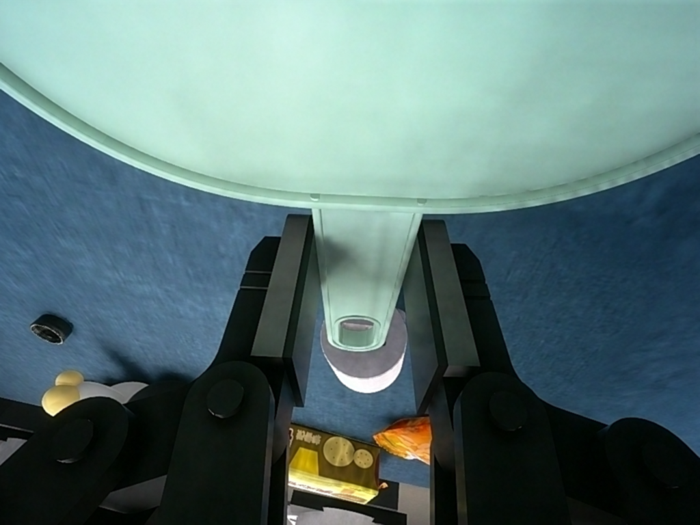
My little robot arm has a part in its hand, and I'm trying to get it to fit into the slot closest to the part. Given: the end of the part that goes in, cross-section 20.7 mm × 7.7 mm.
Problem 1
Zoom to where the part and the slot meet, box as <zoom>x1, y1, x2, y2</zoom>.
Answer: <zoom>210, 200, 420, 410</zoom>
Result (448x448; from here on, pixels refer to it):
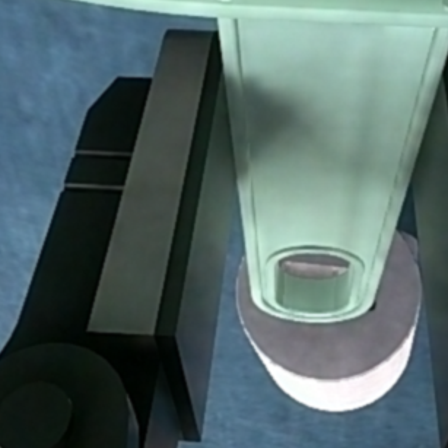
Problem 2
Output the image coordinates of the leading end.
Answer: (311, 303)
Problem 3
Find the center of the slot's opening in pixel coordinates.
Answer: (327, 285)
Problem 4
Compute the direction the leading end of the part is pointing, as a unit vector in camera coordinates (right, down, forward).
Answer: [-0.02, 0.57, 0.82]
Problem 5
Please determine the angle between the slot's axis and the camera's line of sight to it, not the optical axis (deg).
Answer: 17
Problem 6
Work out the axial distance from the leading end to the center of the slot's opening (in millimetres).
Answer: 30.3
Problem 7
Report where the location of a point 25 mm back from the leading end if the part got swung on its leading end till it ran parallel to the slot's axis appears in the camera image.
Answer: (299, 258)
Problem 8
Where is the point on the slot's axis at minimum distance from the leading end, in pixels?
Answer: (319, 237)
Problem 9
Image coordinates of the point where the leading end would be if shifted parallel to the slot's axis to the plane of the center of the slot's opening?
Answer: (320, 342)
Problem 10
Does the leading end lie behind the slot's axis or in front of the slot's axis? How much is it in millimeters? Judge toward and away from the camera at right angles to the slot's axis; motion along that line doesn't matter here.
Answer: 12.0 mm in front
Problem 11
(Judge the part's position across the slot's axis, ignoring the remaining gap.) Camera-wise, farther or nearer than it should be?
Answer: Nearer
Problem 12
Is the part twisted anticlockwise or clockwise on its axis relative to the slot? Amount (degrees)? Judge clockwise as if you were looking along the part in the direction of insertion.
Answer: 6° anticlockwise
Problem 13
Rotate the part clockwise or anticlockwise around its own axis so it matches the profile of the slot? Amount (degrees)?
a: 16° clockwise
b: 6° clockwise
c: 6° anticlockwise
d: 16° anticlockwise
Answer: b
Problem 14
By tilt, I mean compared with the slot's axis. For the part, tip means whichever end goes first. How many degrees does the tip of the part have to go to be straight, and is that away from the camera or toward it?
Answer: 5°, away from the camera
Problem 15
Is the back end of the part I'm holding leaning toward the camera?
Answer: No.
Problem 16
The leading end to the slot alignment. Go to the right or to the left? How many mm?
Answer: 4.0 mm right
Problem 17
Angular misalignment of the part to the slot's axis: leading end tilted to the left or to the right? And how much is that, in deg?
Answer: 7° left
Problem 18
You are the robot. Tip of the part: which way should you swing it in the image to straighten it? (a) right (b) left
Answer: a
